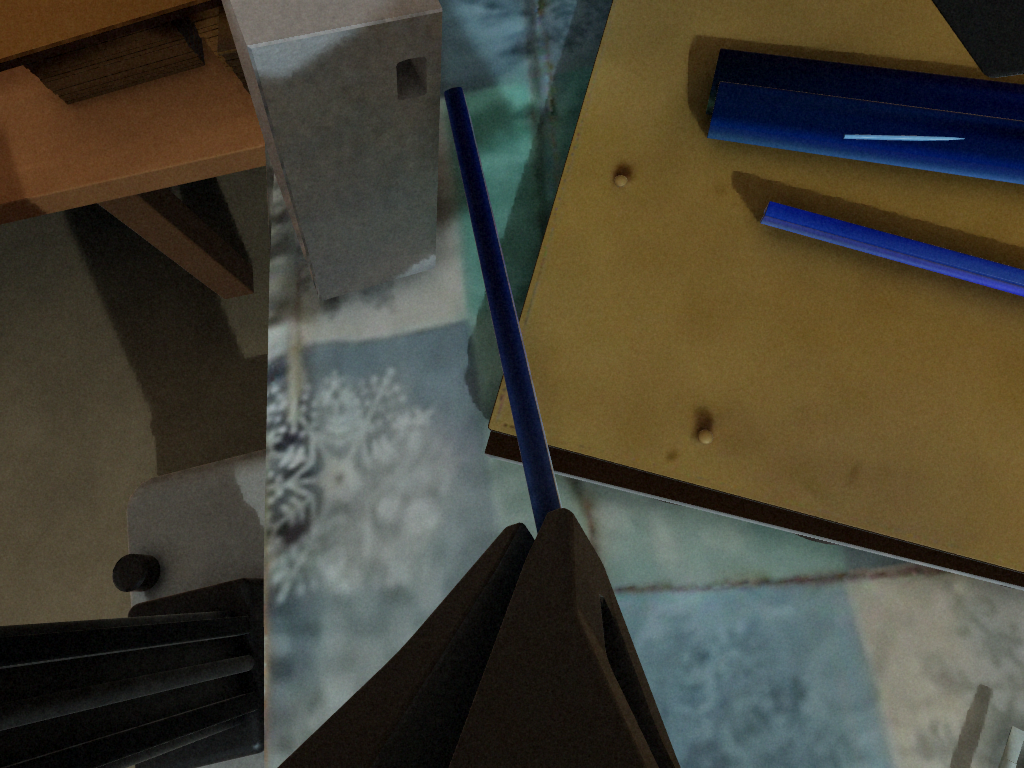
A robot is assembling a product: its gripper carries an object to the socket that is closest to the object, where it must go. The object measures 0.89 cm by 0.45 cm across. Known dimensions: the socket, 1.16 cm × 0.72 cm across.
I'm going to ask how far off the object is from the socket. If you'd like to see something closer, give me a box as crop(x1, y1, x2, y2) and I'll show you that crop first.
crop(360, 10, 580, 230)
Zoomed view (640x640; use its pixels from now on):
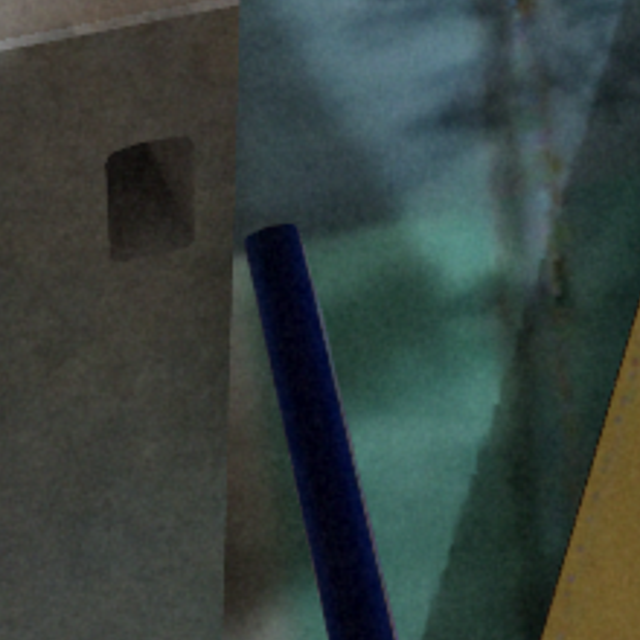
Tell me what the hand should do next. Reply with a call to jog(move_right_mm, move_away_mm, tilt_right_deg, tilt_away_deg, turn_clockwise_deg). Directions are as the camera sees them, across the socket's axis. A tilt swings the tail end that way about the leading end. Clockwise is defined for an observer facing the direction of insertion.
jog(-7.0, -6.6, 9, 11, 15)
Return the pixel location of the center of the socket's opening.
(151, 200)
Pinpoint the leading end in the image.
(281, 270)
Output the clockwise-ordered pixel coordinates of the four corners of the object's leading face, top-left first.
(240, 232), (295, 217), (320, 306), (268, 320)
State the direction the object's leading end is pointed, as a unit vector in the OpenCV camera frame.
[-0.19, -0.86, 0.47]
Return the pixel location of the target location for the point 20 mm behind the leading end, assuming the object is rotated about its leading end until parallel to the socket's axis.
(374, 462)
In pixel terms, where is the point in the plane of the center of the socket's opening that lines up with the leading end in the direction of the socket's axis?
(254, 214)
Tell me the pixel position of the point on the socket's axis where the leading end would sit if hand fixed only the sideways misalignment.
(177, 257)
